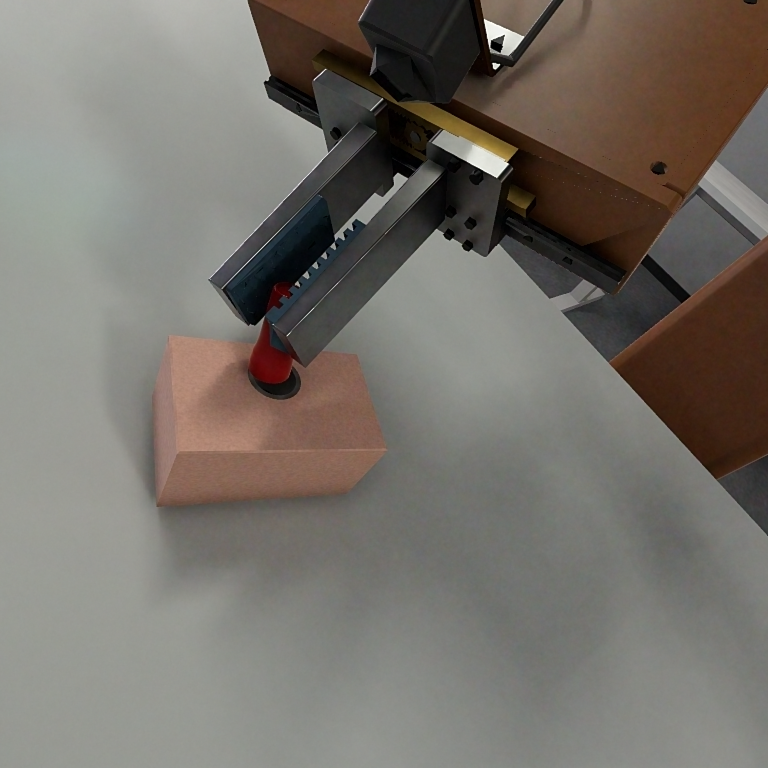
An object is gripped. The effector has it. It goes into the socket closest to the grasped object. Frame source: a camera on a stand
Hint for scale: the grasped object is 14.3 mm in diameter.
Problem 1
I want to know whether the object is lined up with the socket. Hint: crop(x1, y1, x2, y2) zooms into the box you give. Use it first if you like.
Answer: crop(190, 250, 370, 430)
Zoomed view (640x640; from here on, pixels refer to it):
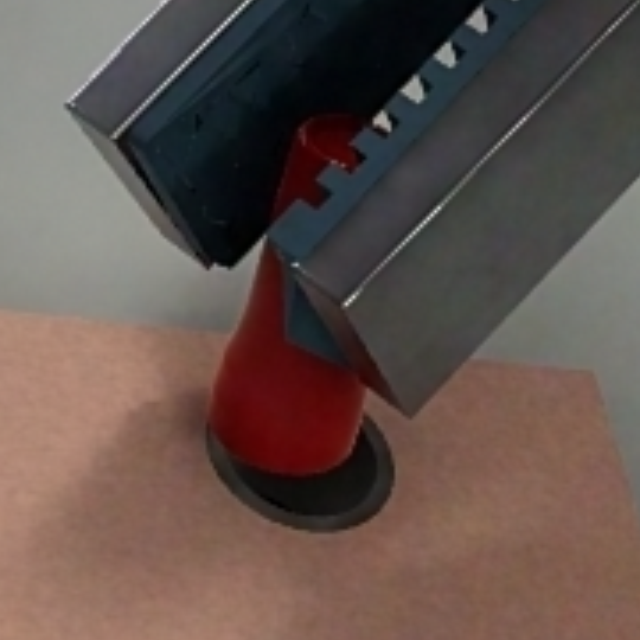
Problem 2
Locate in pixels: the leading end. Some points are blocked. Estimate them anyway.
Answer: [281, 427]
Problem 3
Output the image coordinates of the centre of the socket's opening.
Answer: [302, 452]
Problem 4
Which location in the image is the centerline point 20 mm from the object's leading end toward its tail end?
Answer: [325, 259]
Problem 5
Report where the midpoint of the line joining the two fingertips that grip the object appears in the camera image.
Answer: [252, 261]
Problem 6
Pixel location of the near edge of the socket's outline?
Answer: [274, 506]
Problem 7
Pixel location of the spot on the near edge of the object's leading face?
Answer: [256, 469]
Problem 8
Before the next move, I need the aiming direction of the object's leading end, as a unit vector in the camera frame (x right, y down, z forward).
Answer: [-0.33, 0.74, 0.58]
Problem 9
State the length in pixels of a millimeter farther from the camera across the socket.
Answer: 7.5
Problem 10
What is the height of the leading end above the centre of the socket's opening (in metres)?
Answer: 0.0027
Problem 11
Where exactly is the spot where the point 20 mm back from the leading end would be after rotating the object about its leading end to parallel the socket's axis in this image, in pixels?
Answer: [351, 292]
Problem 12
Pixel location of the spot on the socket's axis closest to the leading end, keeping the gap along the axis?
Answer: [311, 435]
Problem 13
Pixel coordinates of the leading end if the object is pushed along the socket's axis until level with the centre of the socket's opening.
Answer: [272, 443]
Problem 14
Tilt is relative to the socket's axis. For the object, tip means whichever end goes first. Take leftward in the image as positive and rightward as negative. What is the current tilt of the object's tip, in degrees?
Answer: -9.9°
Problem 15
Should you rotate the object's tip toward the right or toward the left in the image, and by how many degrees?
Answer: Toward the left, 9.9°
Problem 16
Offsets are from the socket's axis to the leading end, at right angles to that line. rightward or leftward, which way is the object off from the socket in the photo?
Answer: leftward
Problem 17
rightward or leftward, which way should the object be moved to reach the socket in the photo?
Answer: rightward
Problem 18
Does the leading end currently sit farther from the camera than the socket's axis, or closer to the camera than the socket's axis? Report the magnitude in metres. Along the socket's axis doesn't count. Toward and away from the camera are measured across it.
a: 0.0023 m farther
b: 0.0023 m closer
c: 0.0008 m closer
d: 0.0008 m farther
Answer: c
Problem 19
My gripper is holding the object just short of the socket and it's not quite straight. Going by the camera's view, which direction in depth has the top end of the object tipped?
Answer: Away from the camera
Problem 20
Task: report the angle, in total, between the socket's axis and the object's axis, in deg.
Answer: 12.7
